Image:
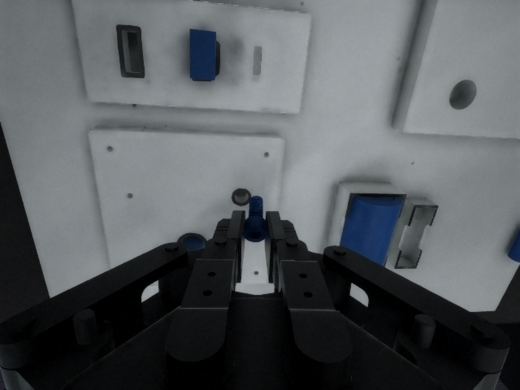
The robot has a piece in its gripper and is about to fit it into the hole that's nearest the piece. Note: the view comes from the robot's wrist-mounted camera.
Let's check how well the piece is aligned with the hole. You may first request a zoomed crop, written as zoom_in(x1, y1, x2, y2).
zoom_in(210, 150, 310, 250)
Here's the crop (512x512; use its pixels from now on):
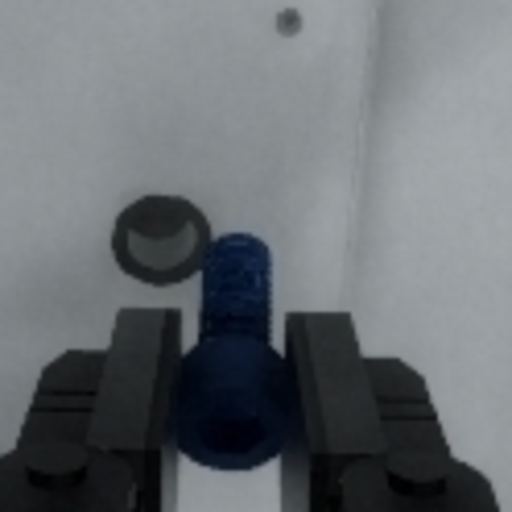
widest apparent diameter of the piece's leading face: 68 px
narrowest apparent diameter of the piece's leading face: 52 px
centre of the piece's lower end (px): [237, 256]
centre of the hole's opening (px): [162, 241]
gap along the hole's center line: 11.3 mm
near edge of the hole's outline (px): [155, 209]
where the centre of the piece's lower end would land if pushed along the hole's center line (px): [227, 218]
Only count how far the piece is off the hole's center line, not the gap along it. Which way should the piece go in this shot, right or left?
It should go left.
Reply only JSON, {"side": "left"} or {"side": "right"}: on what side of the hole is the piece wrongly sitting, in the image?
{"side": "right"}
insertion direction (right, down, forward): [-0.12, -0.41, 0.90]
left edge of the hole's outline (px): [127, 247]
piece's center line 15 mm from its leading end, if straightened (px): [251, 314]
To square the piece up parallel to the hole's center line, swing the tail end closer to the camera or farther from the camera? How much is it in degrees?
13° closer
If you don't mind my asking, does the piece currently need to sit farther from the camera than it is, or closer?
farther
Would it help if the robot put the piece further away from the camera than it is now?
Yes
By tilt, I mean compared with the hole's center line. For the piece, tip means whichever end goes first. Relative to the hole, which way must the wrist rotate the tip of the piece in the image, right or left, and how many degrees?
Left, 10 degrees
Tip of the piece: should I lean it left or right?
Left.
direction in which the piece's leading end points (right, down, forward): [0.02, -0.62, 0.78]
